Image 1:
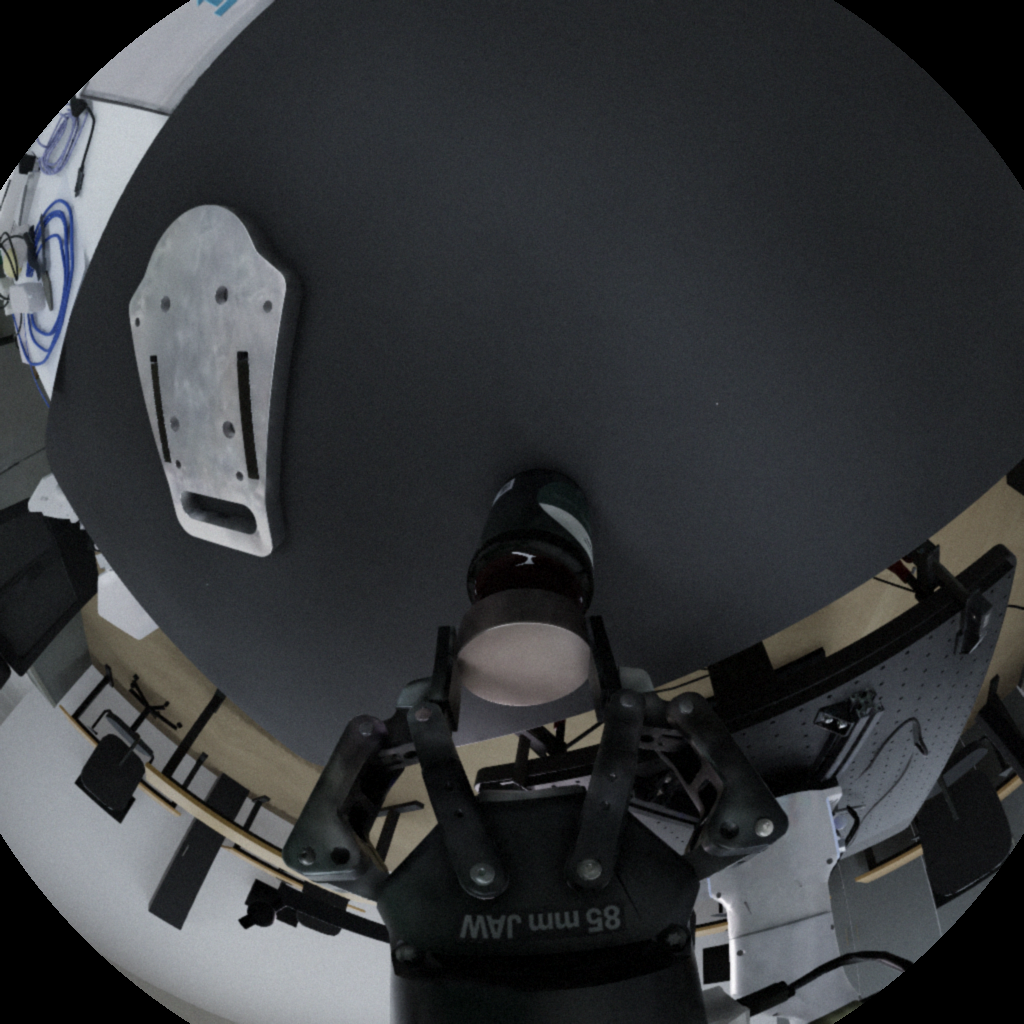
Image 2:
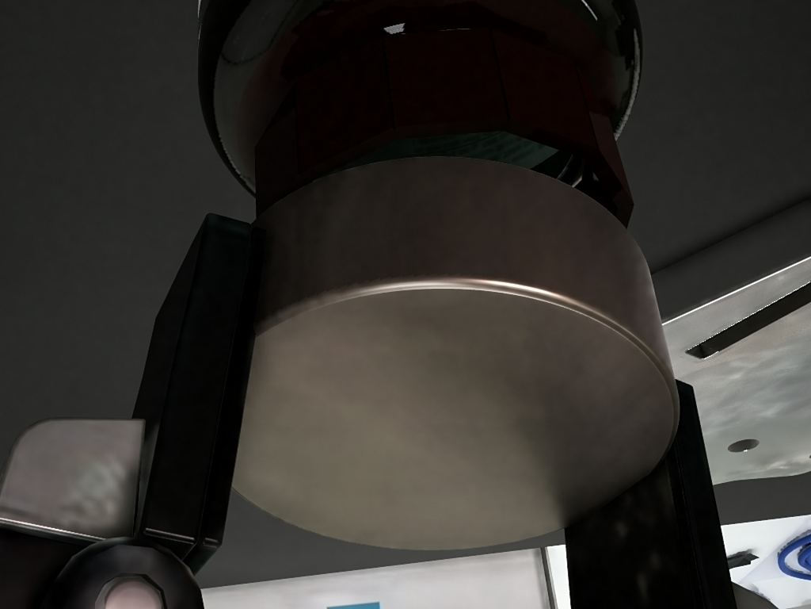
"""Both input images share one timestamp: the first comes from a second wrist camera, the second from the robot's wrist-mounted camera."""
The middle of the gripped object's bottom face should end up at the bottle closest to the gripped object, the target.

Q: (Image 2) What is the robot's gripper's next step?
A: Swing the gripped object's tail end 5 degrees right and 8 degrees to the far side, pivoting on its leading end. Move the gripped object 3 mm right and 2 mm to the near side. Then guide it straight on.
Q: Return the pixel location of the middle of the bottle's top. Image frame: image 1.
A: [523, 628]
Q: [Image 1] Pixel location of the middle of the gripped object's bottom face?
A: [523, 635]
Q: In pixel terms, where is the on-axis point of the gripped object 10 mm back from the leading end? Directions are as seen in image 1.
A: [524, 654]
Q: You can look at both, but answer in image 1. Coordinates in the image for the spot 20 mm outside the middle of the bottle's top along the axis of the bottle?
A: [517, 661]
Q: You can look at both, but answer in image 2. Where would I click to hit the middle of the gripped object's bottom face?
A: [433, 321]
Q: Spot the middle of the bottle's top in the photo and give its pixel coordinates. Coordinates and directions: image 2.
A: [446, 250]
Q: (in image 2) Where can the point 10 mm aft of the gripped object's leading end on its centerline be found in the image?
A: [434, 385]
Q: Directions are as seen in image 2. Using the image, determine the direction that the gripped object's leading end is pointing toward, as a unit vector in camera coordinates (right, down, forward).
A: [0.00, -0.76, 0.65]
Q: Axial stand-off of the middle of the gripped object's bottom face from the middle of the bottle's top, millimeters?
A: 9 mm
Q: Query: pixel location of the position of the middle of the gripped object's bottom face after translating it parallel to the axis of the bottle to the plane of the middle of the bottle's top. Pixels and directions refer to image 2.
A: [425, 264]
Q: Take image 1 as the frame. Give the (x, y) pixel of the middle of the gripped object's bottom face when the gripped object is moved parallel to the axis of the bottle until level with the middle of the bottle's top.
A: [525, 622]
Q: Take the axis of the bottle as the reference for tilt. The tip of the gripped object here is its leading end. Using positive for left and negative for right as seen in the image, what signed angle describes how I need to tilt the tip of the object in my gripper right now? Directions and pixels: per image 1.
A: -9°
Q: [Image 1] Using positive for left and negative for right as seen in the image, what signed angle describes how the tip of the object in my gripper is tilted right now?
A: 9°
